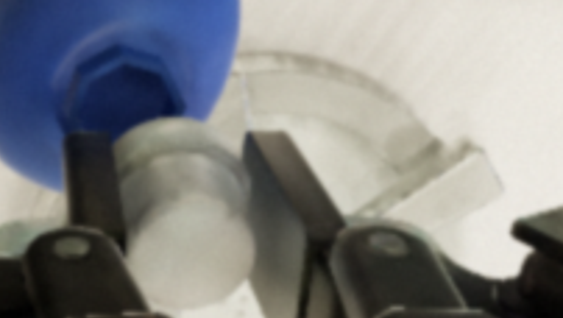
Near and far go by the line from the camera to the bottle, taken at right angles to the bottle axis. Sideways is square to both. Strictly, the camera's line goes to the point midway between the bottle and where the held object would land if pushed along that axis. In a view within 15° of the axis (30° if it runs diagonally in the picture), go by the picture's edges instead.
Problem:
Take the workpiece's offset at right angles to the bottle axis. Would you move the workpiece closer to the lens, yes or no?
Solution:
Yes
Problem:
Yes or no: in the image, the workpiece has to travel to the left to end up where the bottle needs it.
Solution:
Yes
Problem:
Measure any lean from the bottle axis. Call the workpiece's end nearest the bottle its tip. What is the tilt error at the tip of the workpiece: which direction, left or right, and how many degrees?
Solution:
Right, 6°
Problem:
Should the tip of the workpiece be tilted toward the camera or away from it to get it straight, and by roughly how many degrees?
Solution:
Away from the camera, 3°
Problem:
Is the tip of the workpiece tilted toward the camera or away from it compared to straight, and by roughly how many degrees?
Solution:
Toward the camera, 3°
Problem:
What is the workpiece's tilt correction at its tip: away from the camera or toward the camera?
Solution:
The tip needs 3° away from the camera.
